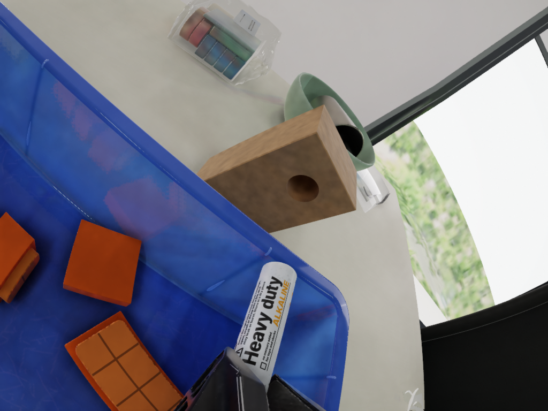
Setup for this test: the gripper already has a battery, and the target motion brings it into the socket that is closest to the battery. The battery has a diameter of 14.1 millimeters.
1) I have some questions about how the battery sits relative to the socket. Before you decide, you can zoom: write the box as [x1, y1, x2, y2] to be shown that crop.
[180, 91, 500, 411]
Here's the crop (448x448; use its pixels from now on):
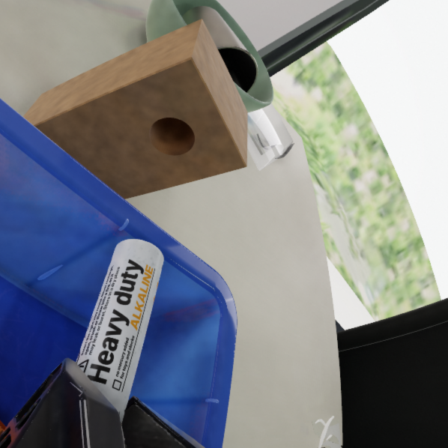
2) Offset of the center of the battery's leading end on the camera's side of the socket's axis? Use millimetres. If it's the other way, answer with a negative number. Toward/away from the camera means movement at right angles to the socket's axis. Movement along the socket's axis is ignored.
-5
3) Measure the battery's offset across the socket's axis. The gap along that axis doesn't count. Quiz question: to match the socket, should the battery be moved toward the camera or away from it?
Toward it
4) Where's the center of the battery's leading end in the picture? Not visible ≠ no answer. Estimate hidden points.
(139, 253)
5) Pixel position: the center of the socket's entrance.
(171, 137)
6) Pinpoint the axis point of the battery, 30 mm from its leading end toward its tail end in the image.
(111, 349)
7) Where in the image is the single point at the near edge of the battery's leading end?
(144, 238)
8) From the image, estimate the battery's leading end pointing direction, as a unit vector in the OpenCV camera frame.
[0.24, -0.63, 0.74]
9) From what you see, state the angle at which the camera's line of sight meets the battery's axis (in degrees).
55°
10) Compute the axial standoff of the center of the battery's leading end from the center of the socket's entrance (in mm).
49 mm
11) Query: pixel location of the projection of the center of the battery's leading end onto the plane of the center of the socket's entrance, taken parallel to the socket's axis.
(170, 147)
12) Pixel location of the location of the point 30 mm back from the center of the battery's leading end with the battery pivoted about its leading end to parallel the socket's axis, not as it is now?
(110, 349)
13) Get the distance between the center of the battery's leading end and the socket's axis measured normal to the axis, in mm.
5 mm
